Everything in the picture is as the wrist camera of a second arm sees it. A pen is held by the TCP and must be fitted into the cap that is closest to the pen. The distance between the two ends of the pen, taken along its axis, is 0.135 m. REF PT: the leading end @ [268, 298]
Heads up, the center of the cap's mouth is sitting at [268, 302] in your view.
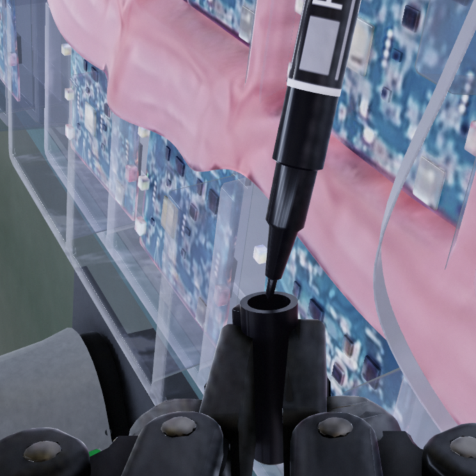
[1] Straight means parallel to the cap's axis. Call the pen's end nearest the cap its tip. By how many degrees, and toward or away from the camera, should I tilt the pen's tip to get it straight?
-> 5 degrees, away from the camera.
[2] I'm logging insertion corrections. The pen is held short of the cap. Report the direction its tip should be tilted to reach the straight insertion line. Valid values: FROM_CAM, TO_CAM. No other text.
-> FROM_CAM
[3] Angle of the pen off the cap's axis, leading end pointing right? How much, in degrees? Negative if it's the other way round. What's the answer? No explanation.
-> -13
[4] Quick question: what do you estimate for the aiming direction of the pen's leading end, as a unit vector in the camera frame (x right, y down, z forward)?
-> [-0.21, 0.96, 0.18]
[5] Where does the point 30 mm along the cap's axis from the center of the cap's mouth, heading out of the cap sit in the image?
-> [264, 147]
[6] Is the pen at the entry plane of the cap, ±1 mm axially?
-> Yes
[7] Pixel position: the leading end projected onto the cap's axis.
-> [268, 299]
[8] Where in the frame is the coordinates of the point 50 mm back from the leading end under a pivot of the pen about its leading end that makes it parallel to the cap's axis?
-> [260, 30]
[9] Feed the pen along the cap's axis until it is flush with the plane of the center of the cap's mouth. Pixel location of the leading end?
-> [268, 301]
